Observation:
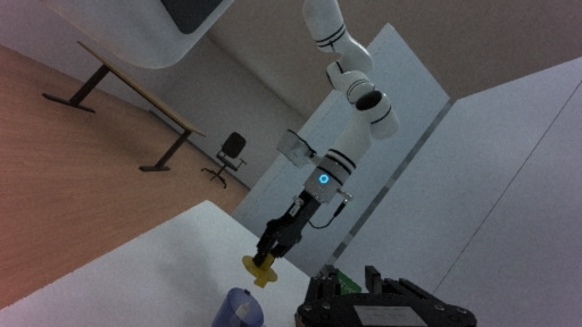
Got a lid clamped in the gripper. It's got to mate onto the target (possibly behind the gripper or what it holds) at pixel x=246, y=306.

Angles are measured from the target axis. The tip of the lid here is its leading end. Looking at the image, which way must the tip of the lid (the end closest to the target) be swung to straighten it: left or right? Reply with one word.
left
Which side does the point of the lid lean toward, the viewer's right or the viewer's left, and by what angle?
The viewer's right, 9°
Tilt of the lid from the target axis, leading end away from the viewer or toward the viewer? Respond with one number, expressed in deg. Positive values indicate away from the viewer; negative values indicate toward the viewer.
-4
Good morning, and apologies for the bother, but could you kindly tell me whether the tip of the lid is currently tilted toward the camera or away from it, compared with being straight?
Toward
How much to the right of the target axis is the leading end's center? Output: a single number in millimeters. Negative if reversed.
-17.8
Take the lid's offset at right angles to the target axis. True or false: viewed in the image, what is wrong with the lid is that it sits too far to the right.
False
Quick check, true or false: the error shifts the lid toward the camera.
False
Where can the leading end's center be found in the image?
(256, 273)
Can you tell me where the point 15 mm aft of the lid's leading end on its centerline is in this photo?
(261, 265)
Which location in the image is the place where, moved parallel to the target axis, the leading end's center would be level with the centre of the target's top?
(245, 287)
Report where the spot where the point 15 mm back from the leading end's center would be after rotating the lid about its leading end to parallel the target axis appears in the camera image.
(262, 266)
